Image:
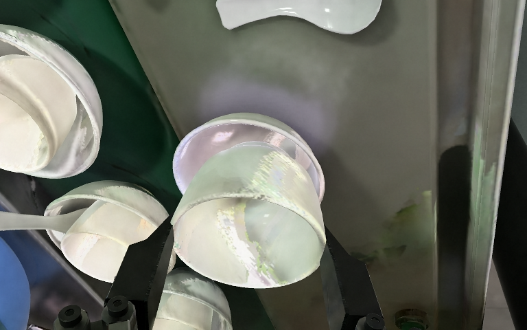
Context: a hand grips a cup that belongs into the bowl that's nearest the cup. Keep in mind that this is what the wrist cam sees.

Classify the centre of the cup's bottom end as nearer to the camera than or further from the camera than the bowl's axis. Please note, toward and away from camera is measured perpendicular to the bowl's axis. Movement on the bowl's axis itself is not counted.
nearer
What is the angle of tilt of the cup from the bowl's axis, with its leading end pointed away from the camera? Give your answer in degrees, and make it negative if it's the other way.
-1
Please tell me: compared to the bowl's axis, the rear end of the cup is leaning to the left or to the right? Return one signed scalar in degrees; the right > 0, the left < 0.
4
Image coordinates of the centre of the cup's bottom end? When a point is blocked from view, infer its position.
(257, 170)
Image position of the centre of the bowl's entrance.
(246, 183)
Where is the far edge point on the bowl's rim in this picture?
(235, 227)
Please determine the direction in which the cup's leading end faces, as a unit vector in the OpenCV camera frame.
[0.09, -0.68, 0.73]
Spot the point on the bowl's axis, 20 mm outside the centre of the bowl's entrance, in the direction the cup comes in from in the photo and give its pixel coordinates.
(239, 209)
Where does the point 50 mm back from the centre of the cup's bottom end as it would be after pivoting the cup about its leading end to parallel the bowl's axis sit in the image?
(238, 245)
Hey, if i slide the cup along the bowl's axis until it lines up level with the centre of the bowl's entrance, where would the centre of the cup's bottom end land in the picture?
(259, 165)
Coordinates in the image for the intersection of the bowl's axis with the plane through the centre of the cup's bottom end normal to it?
(245, 188)
